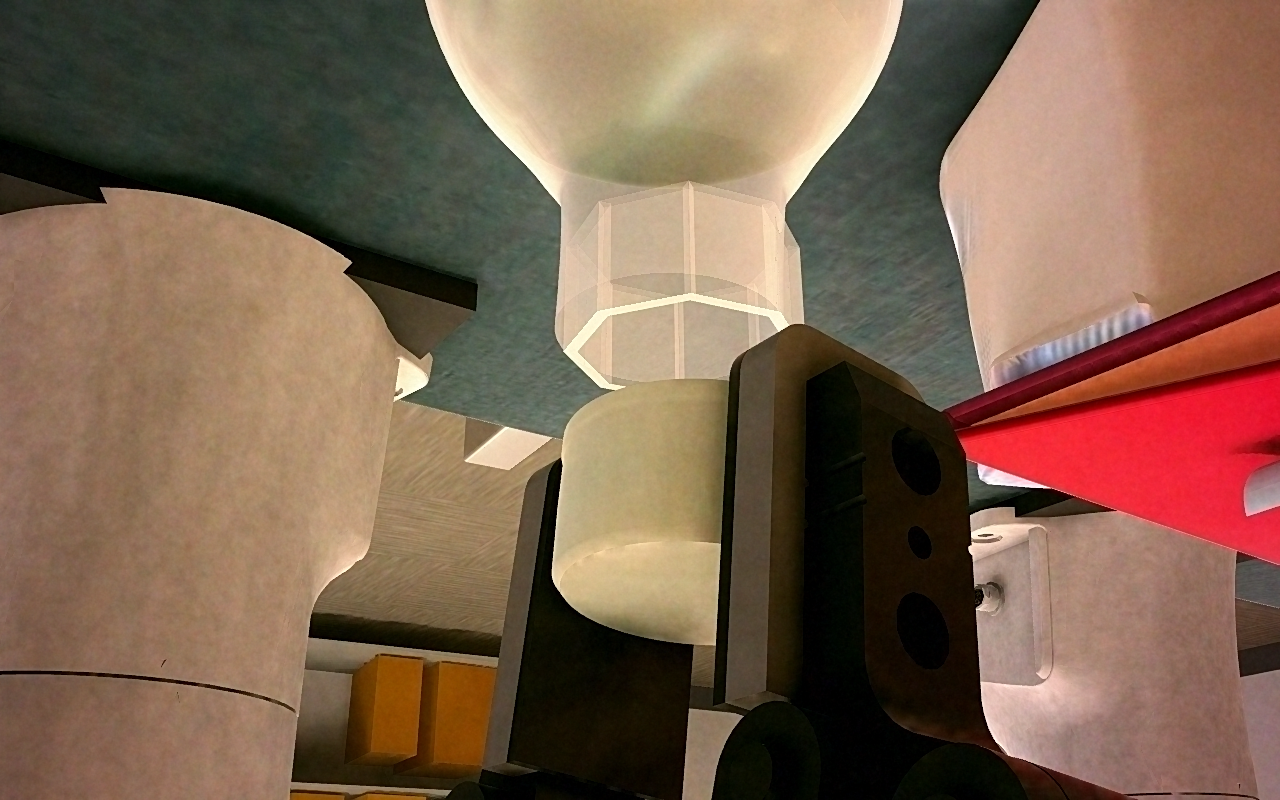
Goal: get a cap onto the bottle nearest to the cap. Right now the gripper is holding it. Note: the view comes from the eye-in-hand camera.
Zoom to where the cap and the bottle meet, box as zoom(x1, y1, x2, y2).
zoom(360, 210, 910, 760)
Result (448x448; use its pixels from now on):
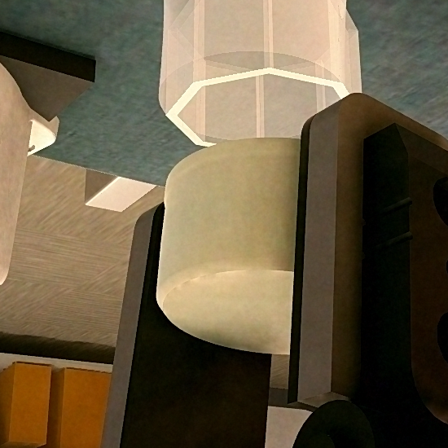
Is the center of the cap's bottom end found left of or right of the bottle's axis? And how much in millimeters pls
2 mm right
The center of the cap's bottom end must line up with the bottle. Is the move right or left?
left
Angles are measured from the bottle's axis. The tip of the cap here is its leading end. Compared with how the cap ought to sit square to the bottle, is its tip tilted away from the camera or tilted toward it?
Away from the camera
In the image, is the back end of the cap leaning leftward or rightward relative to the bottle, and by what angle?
Leftward, 4.2°
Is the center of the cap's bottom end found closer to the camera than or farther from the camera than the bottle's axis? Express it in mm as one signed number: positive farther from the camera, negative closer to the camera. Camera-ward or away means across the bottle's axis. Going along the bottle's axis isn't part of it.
7
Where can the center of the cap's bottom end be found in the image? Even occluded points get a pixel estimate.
[281, 198]
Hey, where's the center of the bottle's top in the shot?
[264, 115]
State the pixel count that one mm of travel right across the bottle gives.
7.5
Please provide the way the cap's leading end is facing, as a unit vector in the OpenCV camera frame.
[0.08, -0.86, 0.50]
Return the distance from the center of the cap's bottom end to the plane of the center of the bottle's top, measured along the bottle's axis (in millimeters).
9
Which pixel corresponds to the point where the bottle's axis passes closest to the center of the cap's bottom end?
[265, 179]
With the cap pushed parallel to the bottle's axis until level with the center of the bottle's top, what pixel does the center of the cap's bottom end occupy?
[280, 137]
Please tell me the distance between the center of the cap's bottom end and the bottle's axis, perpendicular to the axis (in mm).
7
